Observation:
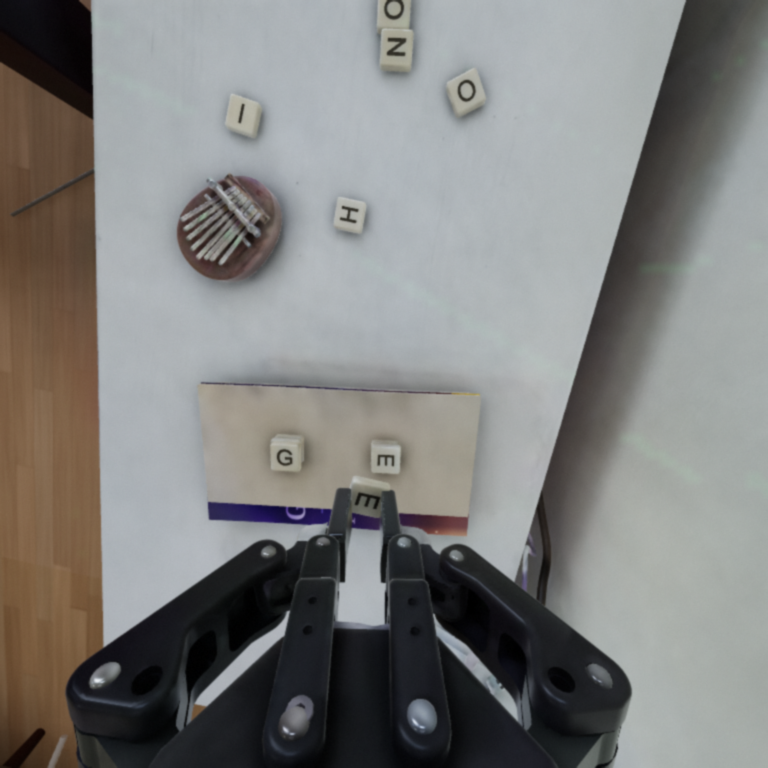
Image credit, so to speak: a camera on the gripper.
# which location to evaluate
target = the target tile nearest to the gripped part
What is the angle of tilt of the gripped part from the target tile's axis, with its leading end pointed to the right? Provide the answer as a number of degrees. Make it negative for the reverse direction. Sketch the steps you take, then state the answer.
Leading end at [367, 494]
10 mm back along its center line: [366, 508]
If it were straight, that would be at [364, 505]
The difference has a component of 2.0 px to the right
At about 2.09 px/mm, that's 2.0 / 2.09 = 1.0 mm
Its back end leans asin(1.0 / 10) = 6° that way, so its leading end points to the left
Final answer: -6
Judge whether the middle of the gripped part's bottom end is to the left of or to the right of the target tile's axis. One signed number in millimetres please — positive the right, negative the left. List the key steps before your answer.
Leading end at [367, 494], target tile at [385, 460]
Gap along the axis ≈ 53.9 mm
Pushed straight on, it lands at [375, 451]
Its miss has a component of 11.9 px to the left
Scale that way ≈ 1.51 px/mm
Offset = 11.9 / 1.51 = 7.9 mm
Final answer: -7.9
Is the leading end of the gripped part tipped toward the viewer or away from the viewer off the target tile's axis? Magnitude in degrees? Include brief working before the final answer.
Leading end at [367, 494]
10 mm back along its center line: [366, 508]
If it were straight, that would be at [364, 505]
The difference has a component of 3.0 px away from the viewer
At about 1.87 px/mm, that's 3.0 / 1.87 = 1.6 mm
Its back end leans asin(1.6 / 10) = 9° that way, so its leading end points toward the viewer
Final answer: Toward, 9°
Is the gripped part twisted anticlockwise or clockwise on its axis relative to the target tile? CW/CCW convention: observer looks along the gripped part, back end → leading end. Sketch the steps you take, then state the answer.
Across its leading end, its midline runs from [348, 489] to [385, 498]
Matched to the target tile, that would run from [347, 493] to [385, 494]
So it's rolled about 15° clockwise
Final answer: Clockwise
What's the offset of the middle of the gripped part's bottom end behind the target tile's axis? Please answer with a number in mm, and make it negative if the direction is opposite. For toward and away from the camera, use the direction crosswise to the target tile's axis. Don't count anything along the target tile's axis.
-5.6
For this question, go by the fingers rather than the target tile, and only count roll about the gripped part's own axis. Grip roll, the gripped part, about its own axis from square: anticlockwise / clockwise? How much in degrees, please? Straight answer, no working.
Clockwise, 13°
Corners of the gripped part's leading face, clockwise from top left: [353, 474], [390, 483], [379, 512], [343, 504]
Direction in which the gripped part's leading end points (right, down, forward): [-0.02, -0.38, 0.93]
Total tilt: 11°
